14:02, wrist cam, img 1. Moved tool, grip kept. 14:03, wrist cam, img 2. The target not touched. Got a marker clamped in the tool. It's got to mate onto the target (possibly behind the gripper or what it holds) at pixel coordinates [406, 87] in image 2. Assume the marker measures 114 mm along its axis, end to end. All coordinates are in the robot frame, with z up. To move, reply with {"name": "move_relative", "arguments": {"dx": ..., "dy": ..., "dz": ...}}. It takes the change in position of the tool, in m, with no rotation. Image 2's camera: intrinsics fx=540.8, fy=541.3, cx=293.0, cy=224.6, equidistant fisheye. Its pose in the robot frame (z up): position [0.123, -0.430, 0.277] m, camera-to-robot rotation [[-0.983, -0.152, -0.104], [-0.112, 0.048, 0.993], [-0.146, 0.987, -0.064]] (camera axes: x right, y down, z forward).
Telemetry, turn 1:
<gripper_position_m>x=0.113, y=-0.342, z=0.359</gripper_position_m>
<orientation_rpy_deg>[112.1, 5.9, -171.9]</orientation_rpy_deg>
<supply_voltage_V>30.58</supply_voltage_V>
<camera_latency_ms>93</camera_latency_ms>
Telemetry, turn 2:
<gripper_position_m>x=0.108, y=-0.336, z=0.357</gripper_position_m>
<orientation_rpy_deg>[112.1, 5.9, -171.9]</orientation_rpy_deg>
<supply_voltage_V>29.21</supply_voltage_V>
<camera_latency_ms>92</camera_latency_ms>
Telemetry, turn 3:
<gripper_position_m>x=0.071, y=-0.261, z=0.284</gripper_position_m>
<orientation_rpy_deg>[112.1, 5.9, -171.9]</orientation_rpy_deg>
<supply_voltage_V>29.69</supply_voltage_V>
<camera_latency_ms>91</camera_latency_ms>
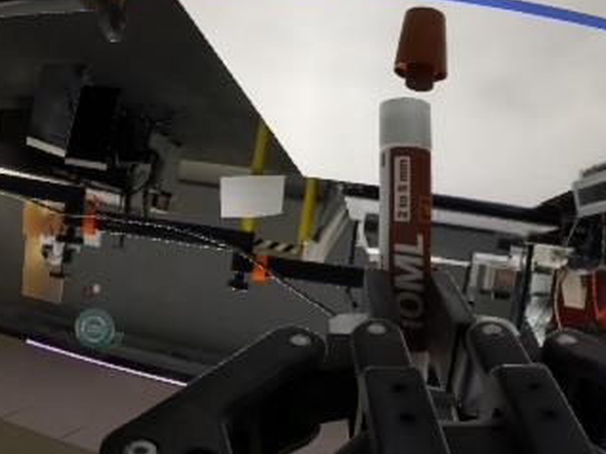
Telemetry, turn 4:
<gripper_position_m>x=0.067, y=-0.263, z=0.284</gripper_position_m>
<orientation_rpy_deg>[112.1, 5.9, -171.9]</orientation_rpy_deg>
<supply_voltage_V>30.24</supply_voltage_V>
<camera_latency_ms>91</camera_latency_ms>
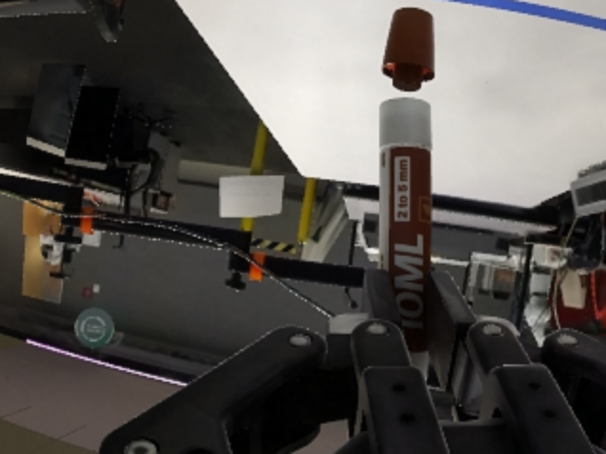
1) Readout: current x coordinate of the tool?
0.067 m
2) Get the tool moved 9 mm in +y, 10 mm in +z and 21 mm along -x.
{"name": "move_relative", "arguments": {"dx": -0.021, "dy": 0.009, "dz": 0.010}}
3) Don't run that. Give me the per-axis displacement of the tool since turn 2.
x=-0.041, y=0.073, z=-0.073
